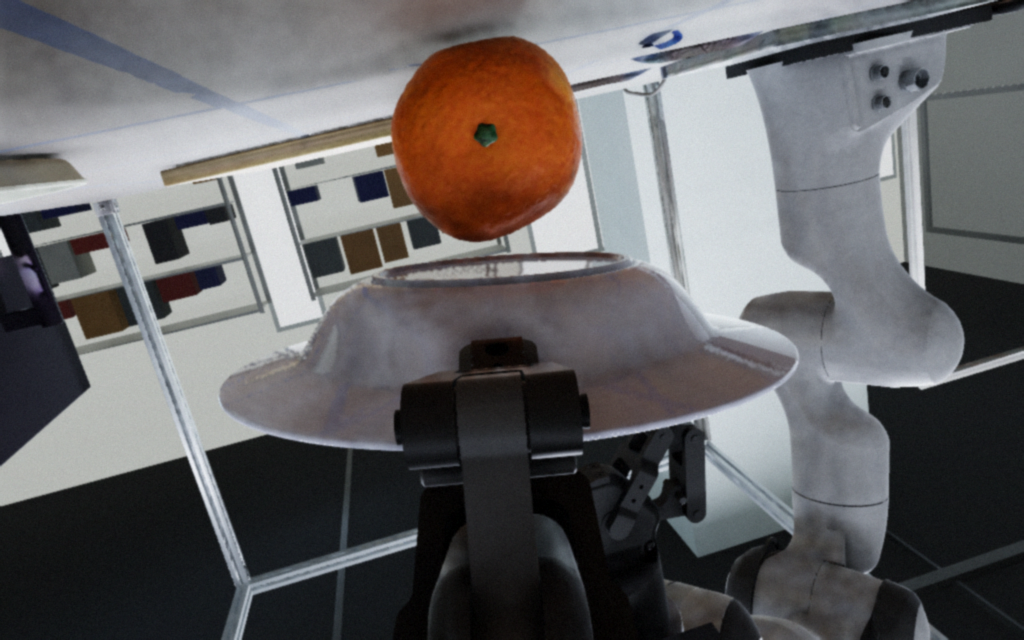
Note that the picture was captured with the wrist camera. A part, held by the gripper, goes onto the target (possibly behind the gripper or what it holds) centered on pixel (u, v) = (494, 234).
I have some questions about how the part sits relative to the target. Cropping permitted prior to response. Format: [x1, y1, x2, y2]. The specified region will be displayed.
[240, 110, 680, 550]
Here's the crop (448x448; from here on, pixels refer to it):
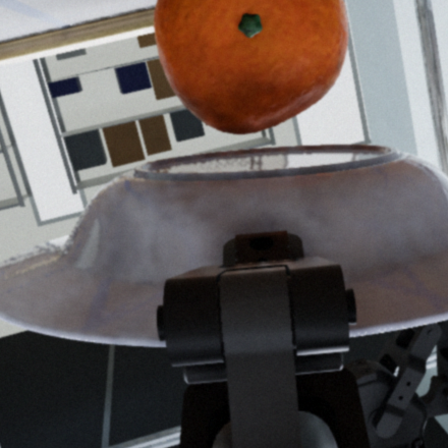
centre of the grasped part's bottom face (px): (266, 156)
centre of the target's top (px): (259, 126)
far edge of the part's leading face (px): (263, 147)
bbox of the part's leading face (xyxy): [133, 144, 399, 173]
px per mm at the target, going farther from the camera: 0.3
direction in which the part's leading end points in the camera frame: [-0.07, -0.98, -0.17]
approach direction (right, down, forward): [-0.21, -0.94, -0.26]
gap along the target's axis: 0.0116 m
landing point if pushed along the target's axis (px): (260, 128)
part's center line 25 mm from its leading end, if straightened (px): (279, 216)
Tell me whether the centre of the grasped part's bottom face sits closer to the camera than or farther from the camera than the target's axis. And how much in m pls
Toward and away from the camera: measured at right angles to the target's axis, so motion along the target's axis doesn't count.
Unclear from this view: probably between 0.0150 m closer and 0.0020 m closer. A closer look or another angle would help.
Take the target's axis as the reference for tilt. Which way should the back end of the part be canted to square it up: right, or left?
It should be canted right.
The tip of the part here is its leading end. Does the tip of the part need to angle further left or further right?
Further left
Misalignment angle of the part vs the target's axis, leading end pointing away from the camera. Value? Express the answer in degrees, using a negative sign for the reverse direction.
+5
